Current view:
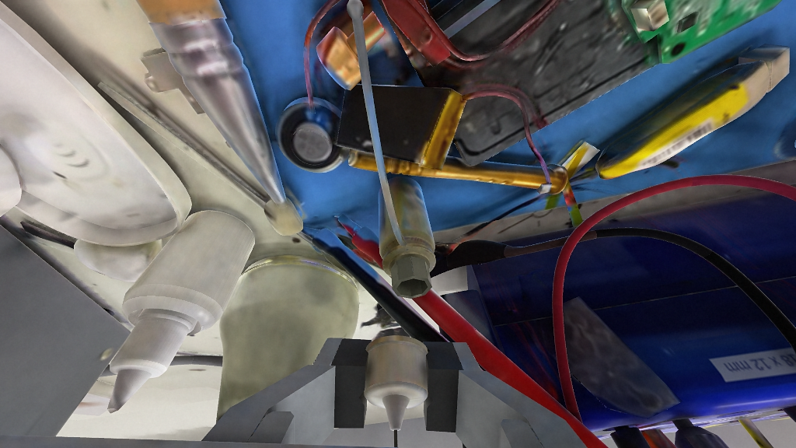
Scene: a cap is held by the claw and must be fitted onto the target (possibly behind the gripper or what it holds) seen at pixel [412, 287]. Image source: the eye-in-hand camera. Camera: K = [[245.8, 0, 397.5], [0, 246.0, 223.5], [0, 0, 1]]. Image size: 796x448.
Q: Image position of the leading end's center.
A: x=396, y=352
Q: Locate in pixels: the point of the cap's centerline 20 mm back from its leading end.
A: x=395, y=433
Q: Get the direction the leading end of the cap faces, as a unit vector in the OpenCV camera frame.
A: [0.01, -0.58, 0.81]
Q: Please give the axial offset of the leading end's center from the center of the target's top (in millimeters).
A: 17.1 mm
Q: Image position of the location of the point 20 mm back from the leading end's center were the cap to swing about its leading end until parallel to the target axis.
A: x=401, y=435
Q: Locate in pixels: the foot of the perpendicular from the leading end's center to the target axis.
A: x=418, y=338
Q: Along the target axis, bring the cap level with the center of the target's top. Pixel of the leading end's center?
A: x=393, y=302
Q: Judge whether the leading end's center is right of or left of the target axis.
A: Left
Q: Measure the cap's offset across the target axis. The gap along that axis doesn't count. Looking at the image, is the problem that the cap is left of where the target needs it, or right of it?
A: It's left of it.
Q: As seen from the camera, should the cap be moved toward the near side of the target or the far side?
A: near
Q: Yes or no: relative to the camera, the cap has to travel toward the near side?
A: Yes
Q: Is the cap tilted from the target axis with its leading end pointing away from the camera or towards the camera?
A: Away
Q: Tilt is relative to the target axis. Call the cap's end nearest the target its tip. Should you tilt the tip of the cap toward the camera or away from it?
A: toward
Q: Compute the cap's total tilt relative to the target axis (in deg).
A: 8.3 degrees
